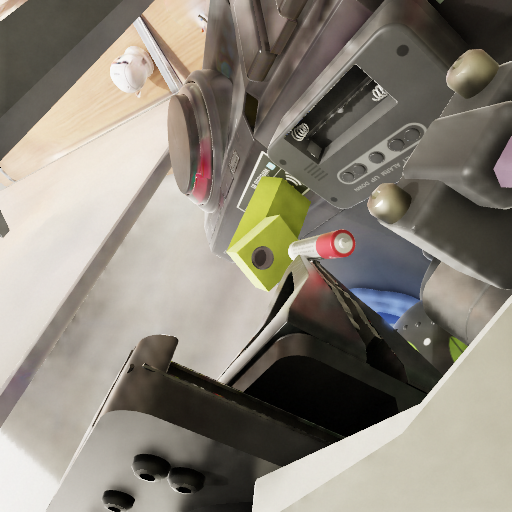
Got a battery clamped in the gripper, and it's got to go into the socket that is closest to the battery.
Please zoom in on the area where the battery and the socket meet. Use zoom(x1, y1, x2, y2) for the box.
zoom(230, 170, 350, 290)
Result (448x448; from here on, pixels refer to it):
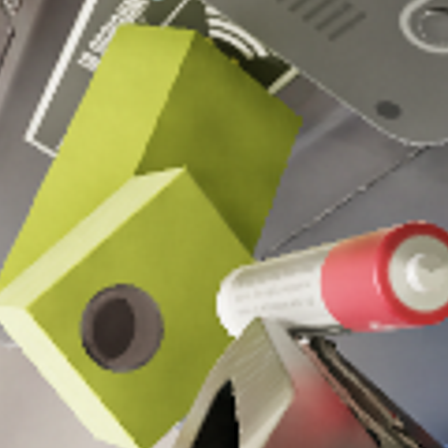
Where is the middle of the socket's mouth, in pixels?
x=122, y=328
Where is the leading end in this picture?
x=253, y=304
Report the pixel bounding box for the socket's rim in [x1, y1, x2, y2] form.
[85, 289, 158, 367]
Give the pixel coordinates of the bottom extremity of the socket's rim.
x=118, y=367
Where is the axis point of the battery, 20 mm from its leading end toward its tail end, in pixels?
x=319, y=292
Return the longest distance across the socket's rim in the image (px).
78
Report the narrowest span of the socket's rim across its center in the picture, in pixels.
73
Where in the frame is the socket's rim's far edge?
x=158, y=331
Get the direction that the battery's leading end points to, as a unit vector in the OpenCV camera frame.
[-0.26, 0.06, 0.96]
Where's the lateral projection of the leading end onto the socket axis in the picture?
x=193, y=337
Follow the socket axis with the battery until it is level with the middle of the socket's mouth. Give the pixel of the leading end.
x=174, y=300
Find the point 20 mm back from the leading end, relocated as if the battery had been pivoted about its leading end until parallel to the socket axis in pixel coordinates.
x=328, y=308
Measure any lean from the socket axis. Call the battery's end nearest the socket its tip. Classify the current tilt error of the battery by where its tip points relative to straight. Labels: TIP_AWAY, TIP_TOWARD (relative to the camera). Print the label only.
TIP_AWAY
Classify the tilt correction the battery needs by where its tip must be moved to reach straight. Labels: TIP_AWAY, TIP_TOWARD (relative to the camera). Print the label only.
TIP_TOWARD
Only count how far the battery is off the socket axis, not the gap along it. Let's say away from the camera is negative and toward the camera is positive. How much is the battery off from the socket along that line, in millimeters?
-8 mm
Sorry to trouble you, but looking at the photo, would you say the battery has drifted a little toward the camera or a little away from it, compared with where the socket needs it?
away
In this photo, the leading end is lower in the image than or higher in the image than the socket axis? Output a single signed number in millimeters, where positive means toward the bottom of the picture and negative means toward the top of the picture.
-5
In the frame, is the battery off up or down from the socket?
up
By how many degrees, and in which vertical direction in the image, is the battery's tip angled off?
5° down
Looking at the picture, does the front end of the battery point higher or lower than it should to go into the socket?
lower
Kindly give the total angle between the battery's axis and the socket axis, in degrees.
6
